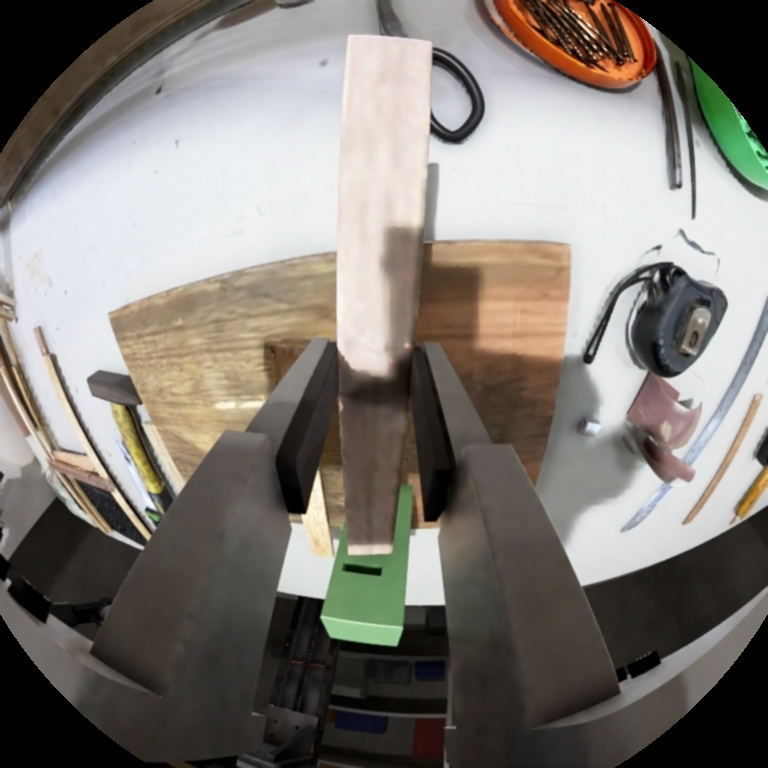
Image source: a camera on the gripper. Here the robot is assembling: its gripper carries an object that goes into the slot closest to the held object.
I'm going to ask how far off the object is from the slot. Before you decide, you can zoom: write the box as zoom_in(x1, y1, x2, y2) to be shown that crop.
zoom_in(280, 430, 470, 620)
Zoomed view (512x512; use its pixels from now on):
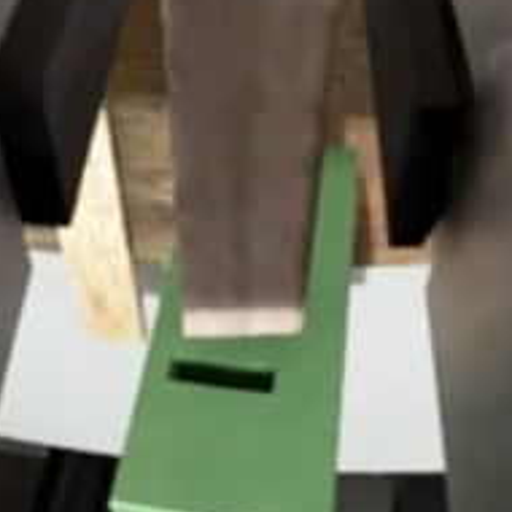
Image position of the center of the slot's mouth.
[221, 373]
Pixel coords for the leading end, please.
[242, 322]
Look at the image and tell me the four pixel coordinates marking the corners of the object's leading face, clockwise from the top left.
[184, 310], [299, 306], [302, 333], [184, 337]
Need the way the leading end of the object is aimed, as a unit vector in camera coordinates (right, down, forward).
[-0.04, 0.88, 0.48]
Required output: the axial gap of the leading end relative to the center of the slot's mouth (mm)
24 mm
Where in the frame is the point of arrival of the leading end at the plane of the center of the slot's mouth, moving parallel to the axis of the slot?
[243, 383]
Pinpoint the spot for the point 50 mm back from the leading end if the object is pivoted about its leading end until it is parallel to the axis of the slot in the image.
[242, 122]
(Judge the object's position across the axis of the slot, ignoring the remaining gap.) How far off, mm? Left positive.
-4 mm
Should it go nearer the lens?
No
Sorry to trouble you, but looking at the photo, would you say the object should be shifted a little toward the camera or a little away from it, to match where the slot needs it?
away
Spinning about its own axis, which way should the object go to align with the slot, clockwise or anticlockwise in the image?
It should go clockwise.
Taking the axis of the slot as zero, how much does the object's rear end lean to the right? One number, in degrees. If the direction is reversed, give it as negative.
1
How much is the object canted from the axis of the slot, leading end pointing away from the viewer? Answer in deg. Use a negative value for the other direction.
-1
